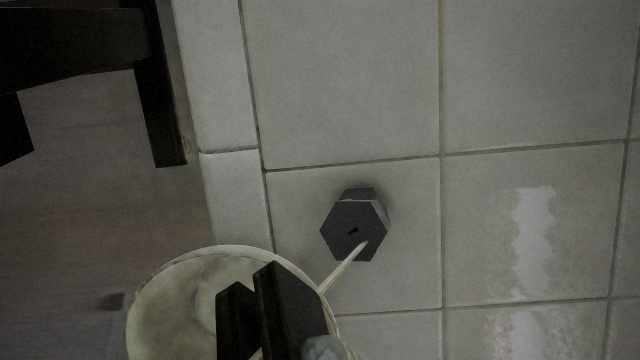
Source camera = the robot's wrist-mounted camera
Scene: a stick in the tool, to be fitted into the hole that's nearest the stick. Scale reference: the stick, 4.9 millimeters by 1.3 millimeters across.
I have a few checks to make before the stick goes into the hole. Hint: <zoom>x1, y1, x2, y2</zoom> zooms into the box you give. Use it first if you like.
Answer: <zoom>310, 190, 410, 290</zoom>
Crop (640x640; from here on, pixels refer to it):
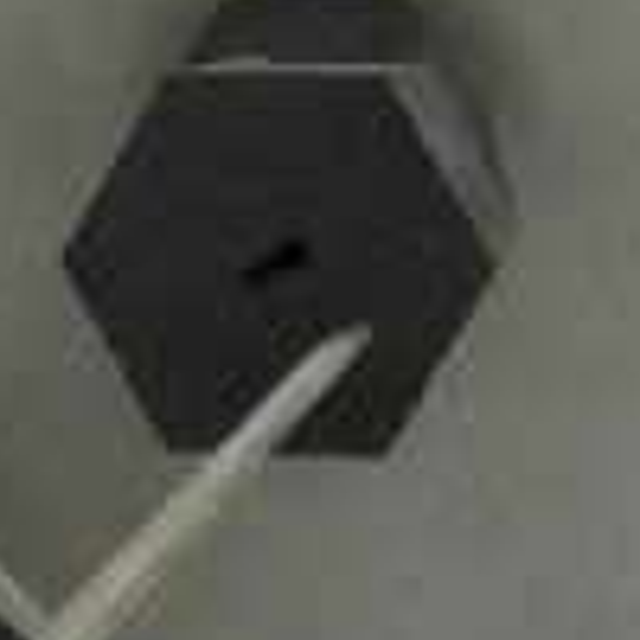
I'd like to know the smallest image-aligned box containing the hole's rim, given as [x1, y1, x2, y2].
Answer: [239, 236, 310, 291]
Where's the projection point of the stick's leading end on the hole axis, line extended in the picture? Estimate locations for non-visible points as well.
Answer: [267, 269]
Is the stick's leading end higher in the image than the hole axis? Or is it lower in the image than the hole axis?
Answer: lower
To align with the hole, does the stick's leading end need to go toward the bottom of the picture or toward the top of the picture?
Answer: up
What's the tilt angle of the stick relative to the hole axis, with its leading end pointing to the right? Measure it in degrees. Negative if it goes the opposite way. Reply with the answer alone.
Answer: 4
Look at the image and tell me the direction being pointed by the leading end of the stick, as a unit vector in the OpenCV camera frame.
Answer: [0.25, -0.05, 0.97]
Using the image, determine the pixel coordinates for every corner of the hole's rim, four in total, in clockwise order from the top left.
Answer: [239, 270], [298, 236], [310, 258], [251, 291]
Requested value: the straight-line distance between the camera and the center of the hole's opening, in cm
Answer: 26.2 cm
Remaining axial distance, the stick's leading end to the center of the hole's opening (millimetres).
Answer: Can't tell exactly from nearly end-on: probably 0 to 26 mm. A side view would settle it.
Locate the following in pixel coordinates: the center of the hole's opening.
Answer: [275, 264]
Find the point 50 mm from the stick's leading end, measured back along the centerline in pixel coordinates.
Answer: [218, 478]
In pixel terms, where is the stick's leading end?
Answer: [343, 343]
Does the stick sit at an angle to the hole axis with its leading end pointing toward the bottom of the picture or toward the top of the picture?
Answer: up
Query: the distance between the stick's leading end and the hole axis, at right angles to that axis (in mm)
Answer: 8 mm
